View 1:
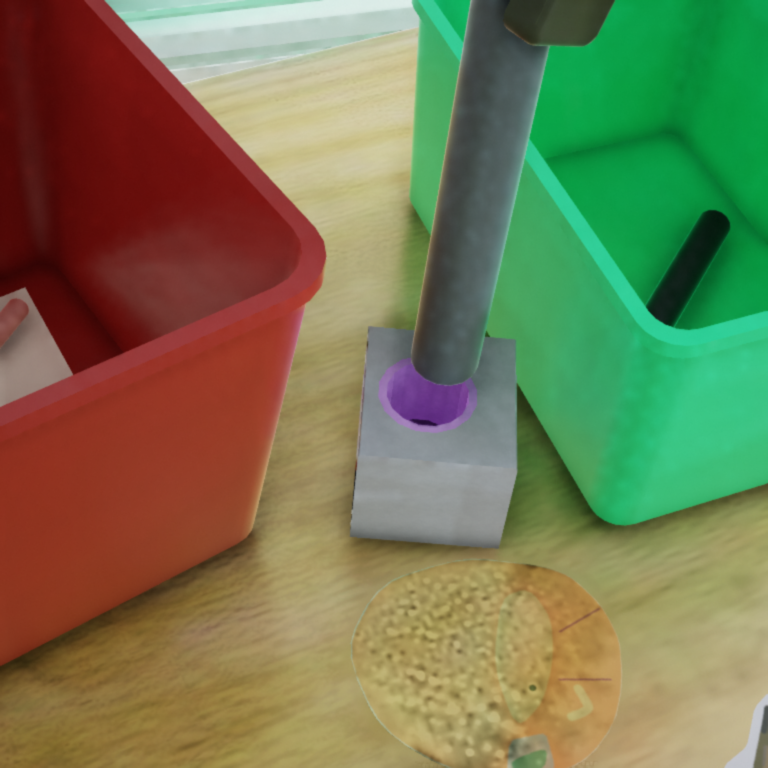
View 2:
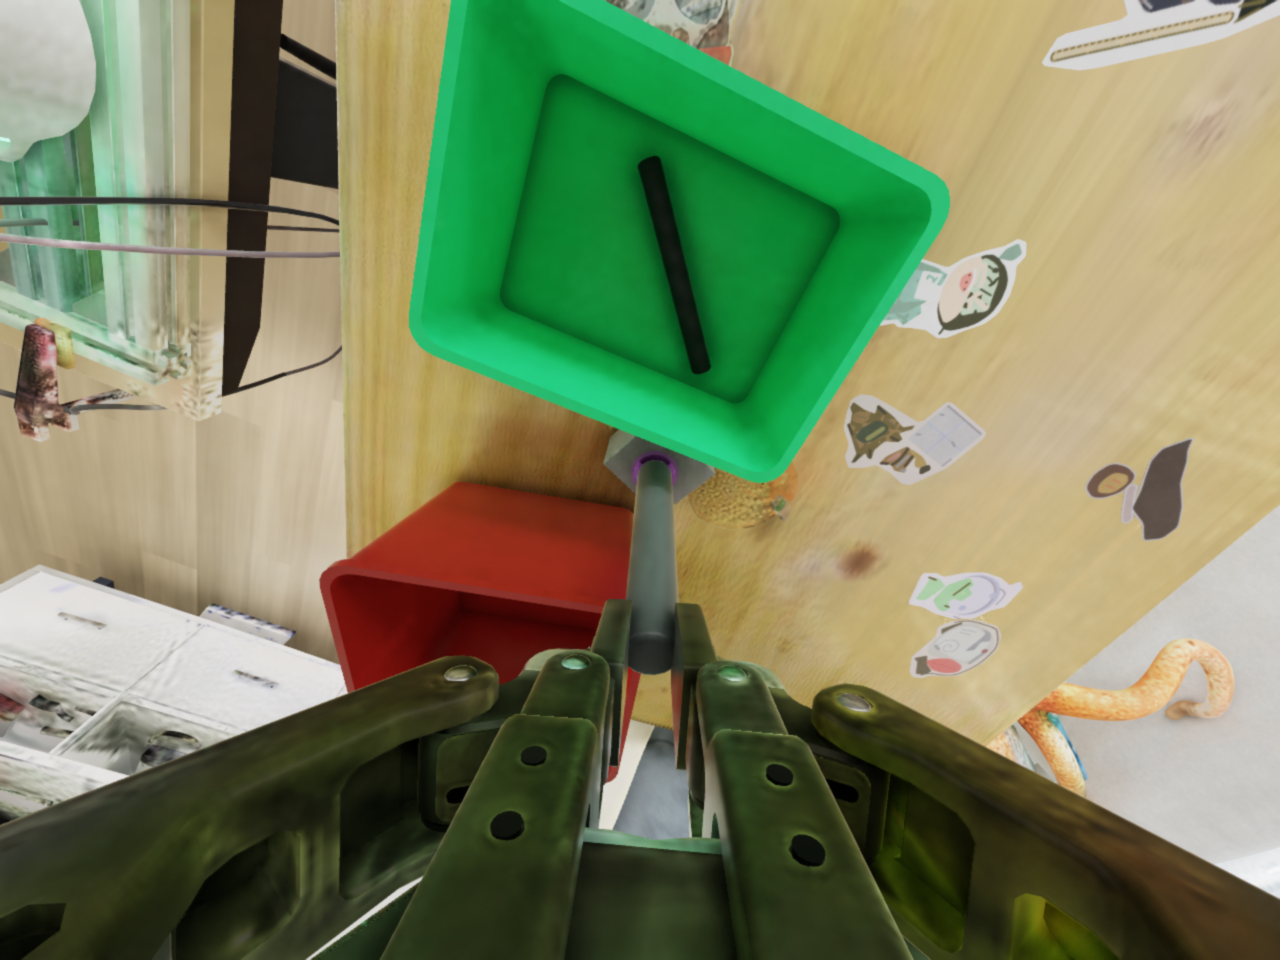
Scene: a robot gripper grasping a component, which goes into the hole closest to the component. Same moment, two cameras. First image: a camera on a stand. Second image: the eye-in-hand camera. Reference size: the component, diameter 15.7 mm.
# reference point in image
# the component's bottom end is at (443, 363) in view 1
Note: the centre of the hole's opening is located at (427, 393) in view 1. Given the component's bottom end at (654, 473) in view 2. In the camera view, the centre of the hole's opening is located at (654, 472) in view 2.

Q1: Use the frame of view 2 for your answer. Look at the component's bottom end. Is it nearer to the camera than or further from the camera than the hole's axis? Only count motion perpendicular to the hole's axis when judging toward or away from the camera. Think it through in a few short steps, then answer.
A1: View 2: leading end at (654, 473), hole at (654, 472)
View 1: leading end at (443, 363), hole at (427, 393)
Let g be the gap along the axis, d the offset away from view 2's camera, and s the offset to the right in view 2
s ≈ 0.1 mm
In view 2 it looks 0.5 mm out along the axis: 0.47 g + 0.88 d = 0.5
In view 1 it looks 7.5 mm out along the axis: 0.65 g - 0.59 d - 0.49 s = 7.5
Solving: g = 8.2 mm, d = -3.8 mm
=> nearer
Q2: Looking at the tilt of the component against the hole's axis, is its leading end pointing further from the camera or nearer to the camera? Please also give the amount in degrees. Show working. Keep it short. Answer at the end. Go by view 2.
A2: If it were straight, the component would be seen about 28° from end-on
It's seen about 27° from end-on
Its tail end leans 28 - 27 = 1° nearer to the camera, so its leading end points further from the camera
=> 1 deg further
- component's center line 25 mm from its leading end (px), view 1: (458, 288)
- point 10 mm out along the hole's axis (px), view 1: (432, 365)
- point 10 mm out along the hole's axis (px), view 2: (654, 483)
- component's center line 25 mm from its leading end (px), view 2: (654, 500)
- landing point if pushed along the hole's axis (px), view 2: (655, 466)
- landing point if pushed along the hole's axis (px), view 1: (439, 385)
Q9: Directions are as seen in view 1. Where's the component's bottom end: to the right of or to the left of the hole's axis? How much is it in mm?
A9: 2.5 mm right
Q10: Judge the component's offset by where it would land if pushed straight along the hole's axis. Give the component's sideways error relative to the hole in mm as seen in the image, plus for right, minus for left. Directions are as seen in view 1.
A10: +2.5 mm
